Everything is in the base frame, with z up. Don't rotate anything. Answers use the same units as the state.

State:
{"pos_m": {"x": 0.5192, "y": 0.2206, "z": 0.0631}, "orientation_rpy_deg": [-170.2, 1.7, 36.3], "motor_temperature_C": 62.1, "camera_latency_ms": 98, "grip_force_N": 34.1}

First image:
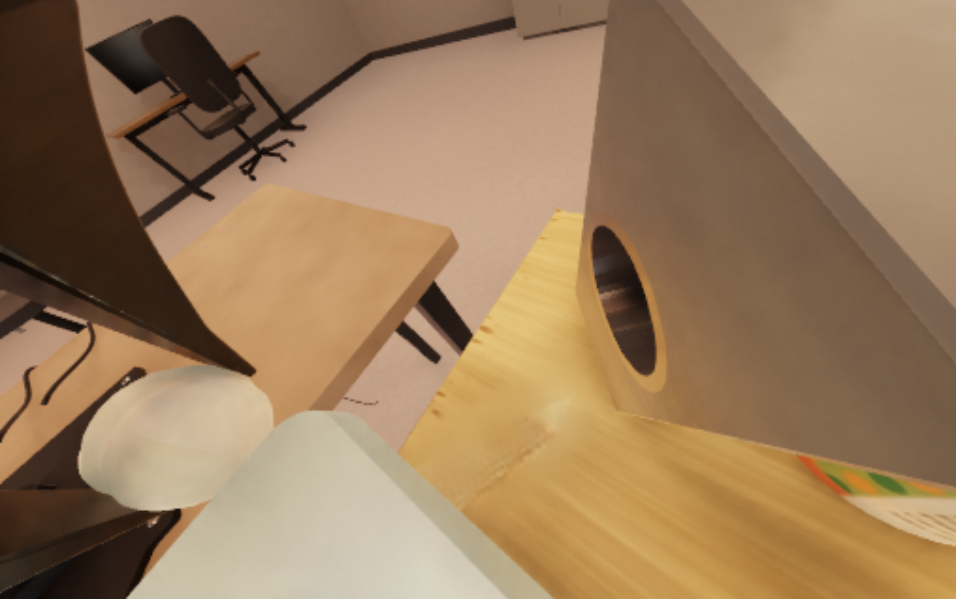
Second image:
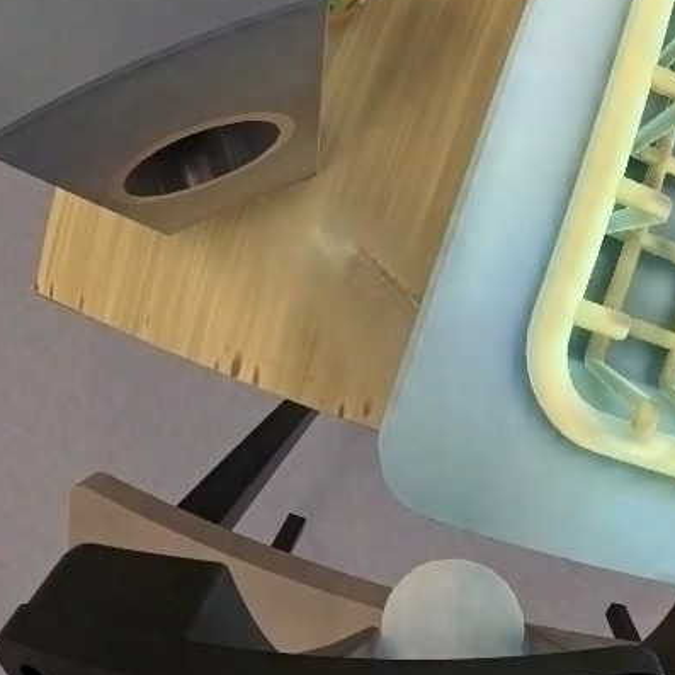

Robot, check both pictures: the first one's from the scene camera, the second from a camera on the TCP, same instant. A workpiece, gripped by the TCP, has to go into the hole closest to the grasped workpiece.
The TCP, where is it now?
{"x": 0.5192, "y": 0.2206, "z": 0.0631}
